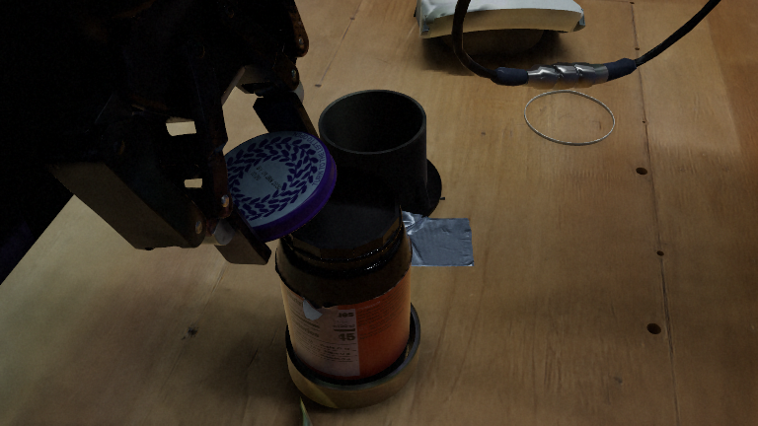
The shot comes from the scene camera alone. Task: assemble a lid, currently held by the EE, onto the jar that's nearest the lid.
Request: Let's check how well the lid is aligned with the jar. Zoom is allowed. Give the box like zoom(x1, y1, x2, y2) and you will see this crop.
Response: zoom(100, 16, 510, 426)
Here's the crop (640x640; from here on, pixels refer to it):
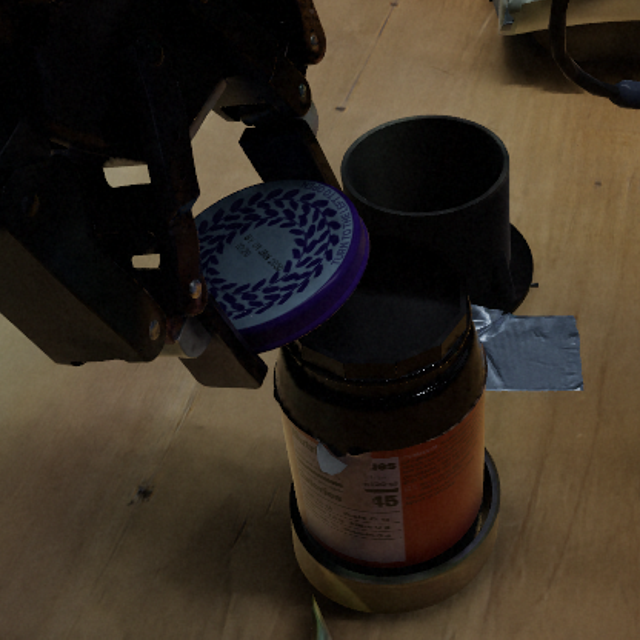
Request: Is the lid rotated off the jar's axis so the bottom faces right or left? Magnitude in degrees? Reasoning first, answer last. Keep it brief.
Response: Bottom at (266, 272)
10 mm back along its center line: (253, 249)
If it were straight, that would be at (261, 247)
The difference has a component of 8.9 px left
At about 3.43 px/mm, that's 8.9 / 3.43 = 2.6 mm
Its rear end leans asin(2.6 / 10) = 15° that way, so its bottom points right
Answer: Right, 15 degrees
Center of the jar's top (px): (374, 295)
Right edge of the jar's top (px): (467, 283)
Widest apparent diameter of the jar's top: 186 px
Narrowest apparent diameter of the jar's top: 128 px
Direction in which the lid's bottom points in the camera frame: [0.27, 0.65, 0.71]
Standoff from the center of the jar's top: 15.8 mm
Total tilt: 15 degrees
